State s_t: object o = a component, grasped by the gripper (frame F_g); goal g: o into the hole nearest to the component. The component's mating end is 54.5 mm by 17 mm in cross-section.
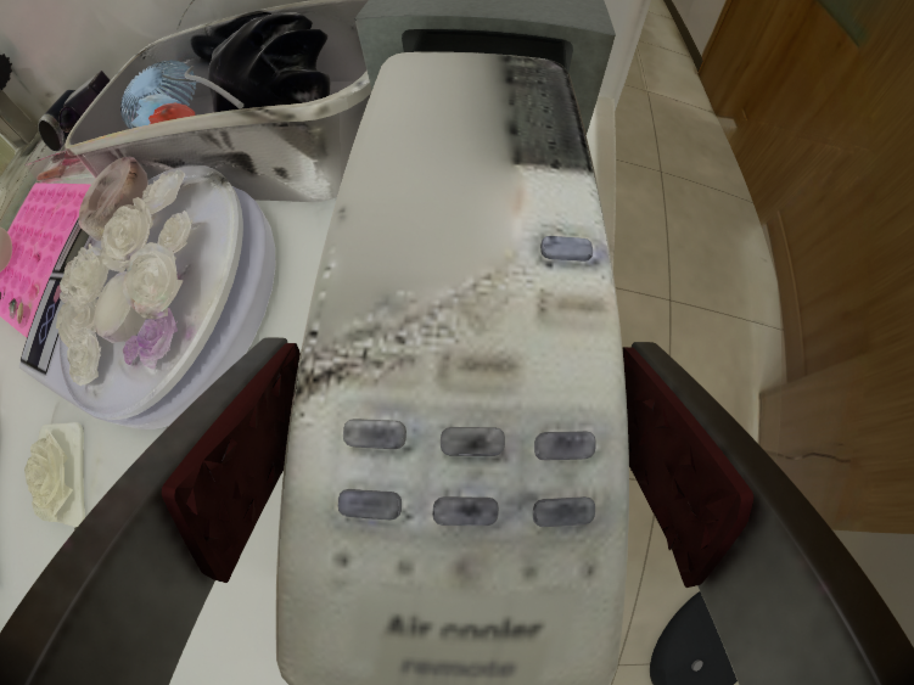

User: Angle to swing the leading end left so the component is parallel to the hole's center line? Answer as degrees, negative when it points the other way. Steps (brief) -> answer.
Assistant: Leading end at (475, 72)
50 mm back along its center line: (471, 187)
If it were straight, that would be at (451, 190)
The difference has a component of 18.6 px right
At about 4.43 px/mm, that's 18.6 / 4.43 = 4.2 mm
Its back end leans asin(4.2 / 50) = 5° that way, so its leading end points left
So: -5
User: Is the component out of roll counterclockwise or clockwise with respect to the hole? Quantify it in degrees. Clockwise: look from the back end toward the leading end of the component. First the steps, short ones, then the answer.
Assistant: Across its leading end, its midline runs from (396, 71) to (553, 78)
Matched to the hole, that would run from (397, 73) to (553, 76)
So it's rolled about 2° clockwise
So: 2° clockwise
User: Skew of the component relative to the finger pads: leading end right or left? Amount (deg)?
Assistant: 2° right
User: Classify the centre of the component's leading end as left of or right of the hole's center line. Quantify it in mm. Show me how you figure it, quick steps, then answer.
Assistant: Leading end at (475, 72), hole at (486, 53)
Gap along the axis ≈ 15.3 mm
Pushed straight in, it lands at (480, 49)
Its miss has a component of 6.8 px left
Scale that way ≈ 3.05 px/mm
Offset = 6.8 / 3.05 = 2.2 mm
So: 2.2 mm left
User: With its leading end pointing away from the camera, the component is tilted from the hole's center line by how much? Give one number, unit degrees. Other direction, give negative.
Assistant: 3
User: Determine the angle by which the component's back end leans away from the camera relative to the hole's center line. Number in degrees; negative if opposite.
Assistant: -3
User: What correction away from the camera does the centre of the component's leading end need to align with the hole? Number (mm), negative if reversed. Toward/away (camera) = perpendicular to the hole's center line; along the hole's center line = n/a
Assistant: 1.5
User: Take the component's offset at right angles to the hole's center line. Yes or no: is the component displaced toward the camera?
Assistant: Yes
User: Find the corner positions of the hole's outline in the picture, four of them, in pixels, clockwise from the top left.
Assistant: (400, 29), (575, 41), (566, 84), (406, 72)
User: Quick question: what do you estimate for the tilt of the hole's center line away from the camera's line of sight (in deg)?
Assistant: 31
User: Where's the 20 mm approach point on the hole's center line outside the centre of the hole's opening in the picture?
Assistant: (480, 85)
